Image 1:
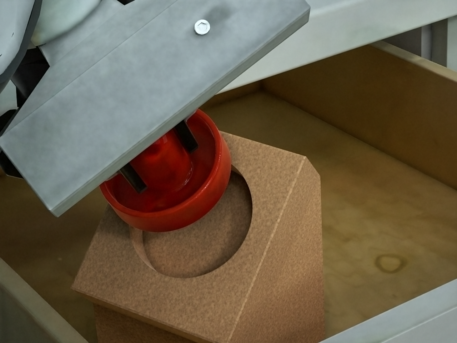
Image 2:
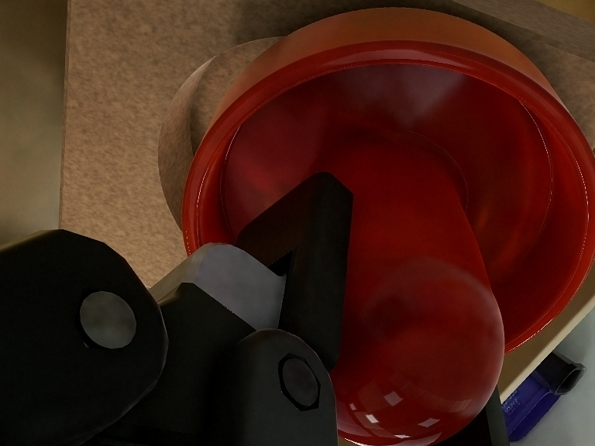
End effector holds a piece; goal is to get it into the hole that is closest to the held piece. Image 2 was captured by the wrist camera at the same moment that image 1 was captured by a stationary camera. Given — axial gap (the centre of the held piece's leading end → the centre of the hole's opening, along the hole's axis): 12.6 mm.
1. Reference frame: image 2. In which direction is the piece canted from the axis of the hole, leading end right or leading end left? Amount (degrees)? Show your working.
Leading end at (380, 191)
50 mm back along its center line: (390, 381)
If it were straight, that would be at (338, 371)
The difference has a component of 51.9 px right
At about 7.35 px/mm, that's 51.9 / 7.35 = 7.1 mm
Its rear end leans asin(7.1 / 50) = 8° that way, so its leading end points left
=> 8° left
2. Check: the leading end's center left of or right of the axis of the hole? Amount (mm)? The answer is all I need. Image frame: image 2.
16.5 mm right
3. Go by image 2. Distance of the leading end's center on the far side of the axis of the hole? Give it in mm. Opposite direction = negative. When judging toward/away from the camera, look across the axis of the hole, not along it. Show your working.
Image 2: leading end at (380, 191), hole at (301, 192)
Image 1: leading end at (169, 174), hole at (189, 214)
Let g be the gap along the axis, d the offset away from image 2's camera, and s the offset to the right in image 2
s ≈ 16.5 mm
In image 2 it looks -7.1 mm out along the axis: 0.55 g + 0.83 d - 0.09 s = -7.1
In image 1 it looks 24.1 mm out along the axis: 0.46 g - 0.81 d + 0.37 s = 24.1
Solving: g = 12.6 mm, d = -15.1 mm
=> -15.1
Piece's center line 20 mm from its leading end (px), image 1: (158, 157)
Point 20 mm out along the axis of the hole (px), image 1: (177, 203)
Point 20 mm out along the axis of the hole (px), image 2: (280, 239)
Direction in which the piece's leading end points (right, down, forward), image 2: [0.09, -0.57, 0.82]
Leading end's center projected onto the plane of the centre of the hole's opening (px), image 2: (386, 163)
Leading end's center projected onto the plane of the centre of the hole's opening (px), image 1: (177, 182)
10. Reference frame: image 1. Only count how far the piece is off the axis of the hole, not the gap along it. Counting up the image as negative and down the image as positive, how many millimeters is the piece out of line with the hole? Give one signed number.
-20.9 mm
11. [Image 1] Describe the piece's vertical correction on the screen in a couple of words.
Move it down
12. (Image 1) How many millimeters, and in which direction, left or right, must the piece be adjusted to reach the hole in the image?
8.1 mm, right
